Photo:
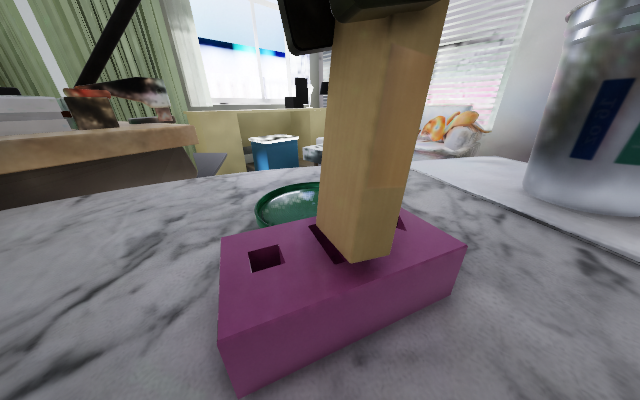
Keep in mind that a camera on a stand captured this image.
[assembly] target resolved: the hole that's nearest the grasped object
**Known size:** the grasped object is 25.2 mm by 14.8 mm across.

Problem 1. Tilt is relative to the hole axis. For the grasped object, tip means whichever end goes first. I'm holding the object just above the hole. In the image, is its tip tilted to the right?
No

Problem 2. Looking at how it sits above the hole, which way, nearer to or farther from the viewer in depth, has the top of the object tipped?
Away from the viewer

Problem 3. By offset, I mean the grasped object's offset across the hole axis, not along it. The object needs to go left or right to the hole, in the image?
Left

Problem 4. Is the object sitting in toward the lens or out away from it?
in
